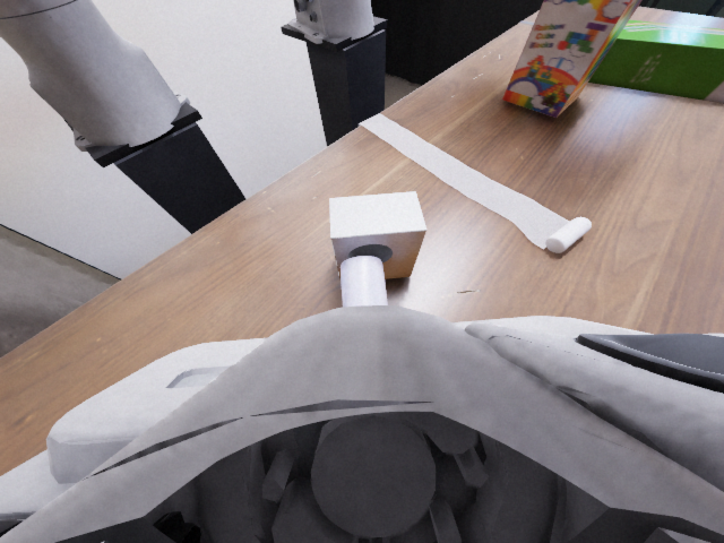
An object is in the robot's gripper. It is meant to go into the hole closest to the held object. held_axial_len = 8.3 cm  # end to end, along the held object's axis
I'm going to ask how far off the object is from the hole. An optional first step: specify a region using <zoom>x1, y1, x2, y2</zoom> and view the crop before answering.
<zoom>320, 210, 440, 330</zoom>
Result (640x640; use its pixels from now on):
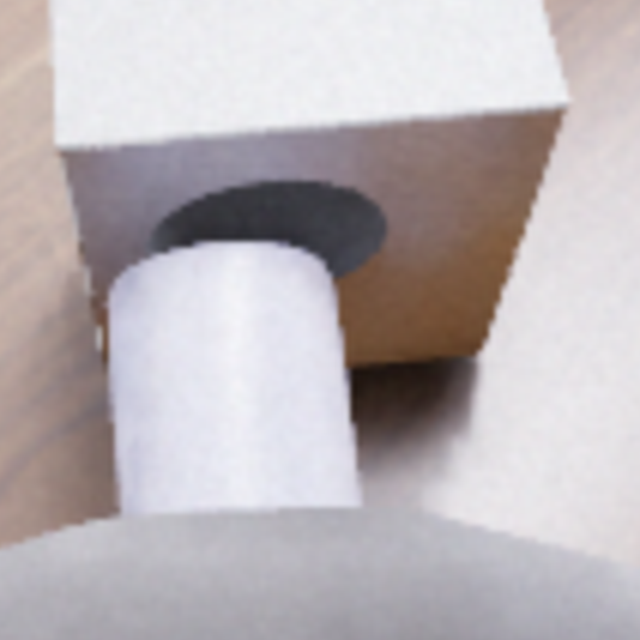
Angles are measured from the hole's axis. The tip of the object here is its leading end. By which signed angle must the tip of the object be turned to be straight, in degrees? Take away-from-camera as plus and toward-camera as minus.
+5°
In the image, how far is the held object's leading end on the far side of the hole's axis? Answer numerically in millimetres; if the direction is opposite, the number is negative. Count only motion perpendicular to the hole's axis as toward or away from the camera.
3.9
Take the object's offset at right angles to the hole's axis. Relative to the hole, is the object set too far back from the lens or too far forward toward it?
Too far back from the lens, 3.9 mm.
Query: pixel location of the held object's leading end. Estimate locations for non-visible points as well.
(219, 284)
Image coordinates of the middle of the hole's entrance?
(267, 243)
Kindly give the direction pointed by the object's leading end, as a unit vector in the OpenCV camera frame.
[-0.09, -0.90, 0.42]
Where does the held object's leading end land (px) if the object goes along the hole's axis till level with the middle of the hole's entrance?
(217, 262)
